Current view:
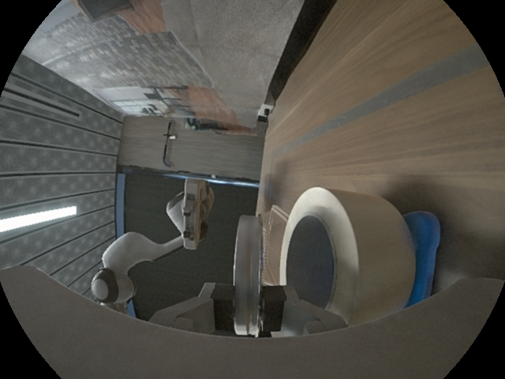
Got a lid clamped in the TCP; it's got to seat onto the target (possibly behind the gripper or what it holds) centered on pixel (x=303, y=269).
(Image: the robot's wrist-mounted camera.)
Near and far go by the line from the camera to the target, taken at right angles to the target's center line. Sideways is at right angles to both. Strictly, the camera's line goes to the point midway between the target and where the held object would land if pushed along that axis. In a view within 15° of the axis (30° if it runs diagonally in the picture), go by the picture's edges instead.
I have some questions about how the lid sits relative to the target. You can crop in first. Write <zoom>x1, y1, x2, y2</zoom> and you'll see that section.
<zoom>130, 99, 410, 379</zoom>
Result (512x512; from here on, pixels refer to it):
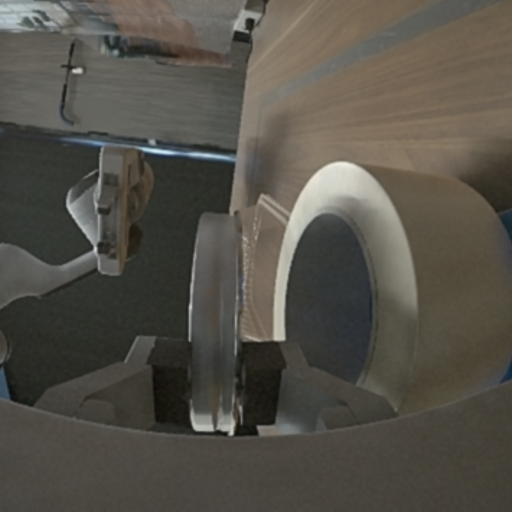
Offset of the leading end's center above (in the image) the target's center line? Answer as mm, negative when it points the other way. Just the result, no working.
-5
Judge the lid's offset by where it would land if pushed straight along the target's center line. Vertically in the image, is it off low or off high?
Low
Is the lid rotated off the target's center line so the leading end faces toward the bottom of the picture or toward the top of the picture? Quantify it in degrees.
1.1° up
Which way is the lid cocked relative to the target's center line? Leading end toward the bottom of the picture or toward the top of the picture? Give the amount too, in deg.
1.1° up
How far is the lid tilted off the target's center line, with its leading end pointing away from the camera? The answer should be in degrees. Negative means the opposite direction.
-7.6
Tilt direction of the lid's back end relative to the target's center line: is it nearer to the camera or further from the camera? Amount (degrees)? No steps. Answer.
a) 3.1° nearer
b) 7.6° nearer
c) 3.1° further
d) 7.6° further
d
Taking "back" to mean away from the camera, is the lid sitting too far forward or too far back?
too far back
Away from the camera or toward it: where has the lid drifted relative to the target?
Away from it
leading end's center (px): [235, 322]
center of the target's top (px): [317, 311]
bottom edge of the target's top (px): [310, 451]
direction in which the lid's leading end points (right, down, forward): [1.00, 0.04, 0.01]
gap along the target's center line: 31 mm
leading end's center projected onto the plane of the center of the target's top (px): [310, 323]
